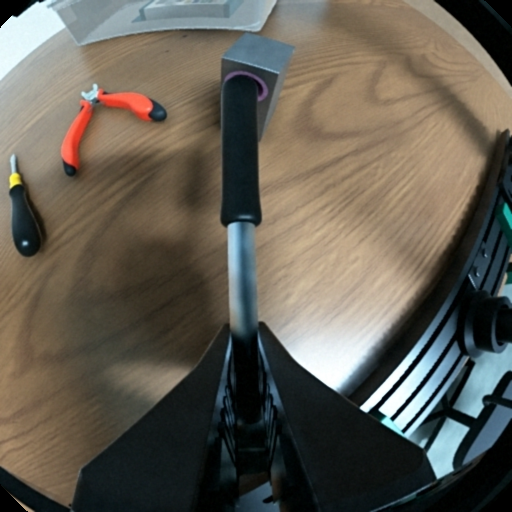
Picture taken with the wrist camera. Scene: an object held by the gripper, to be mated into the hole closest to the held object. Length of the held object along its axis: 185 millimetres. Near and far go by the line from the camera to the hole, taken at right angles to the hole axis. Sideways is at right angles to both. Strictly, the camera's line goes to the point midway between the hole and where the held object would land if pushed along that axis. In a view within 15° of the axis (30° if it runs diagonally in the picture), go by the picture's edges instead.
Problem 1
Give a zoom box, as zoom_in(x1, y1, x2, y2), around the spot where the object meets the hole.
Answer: zoom_in(140, 20, 330, 210)
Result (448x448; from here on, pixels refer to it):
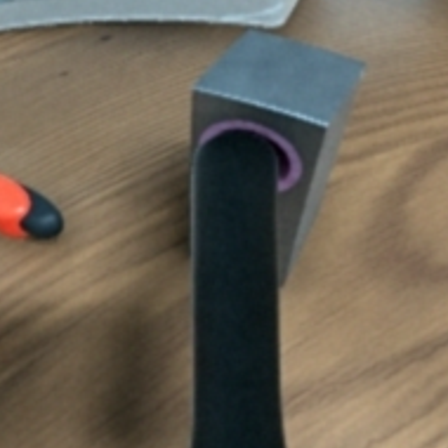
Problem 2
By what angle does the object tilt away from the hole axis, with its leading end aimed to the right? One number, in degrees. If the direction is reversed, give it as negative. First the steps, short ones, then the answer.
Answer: Leading end at [235, 151]
50 mm back along its center line: [234, 313]
If it were straight, that would be at [137, 304]
The difference has a component of 86.9 px to the right
At about 5.21 px/mm, that's 86.9 / 5.21 = 16.7 mm
Its tail end leans asin(16.7 / 50) = 20° that way, so its leading end points to the left
=> -20
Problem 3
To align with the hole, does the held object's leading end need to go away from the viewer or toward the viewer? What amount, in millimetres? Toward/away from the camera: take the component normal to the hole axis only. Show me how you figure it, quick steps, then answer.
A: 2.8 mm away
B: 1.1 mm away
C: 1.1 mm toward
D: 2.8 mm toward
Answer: Leading end at [235, 151], hole at [249, 158]
Gap along the axis ≈ 3.4 mm
Pushed straight in, it lands at [240, 143]
Its miss has a component of 8.2 px toward the viewer
Scale that way ≈ 2.9 px/mm
Offset = 8.2 / 2.9 = 2.8 mm
=> A
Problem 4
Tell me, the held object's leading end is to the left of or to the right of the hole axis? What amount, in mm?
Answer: left, 3.7 mm
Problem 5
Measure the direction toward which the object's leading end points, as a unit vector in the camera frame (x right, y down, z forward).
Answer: [-0.03, -0.98, 0.18]
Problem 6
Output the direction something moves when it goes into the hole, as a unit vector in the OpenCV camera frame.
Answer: [0.34, -0.92, 0.18]
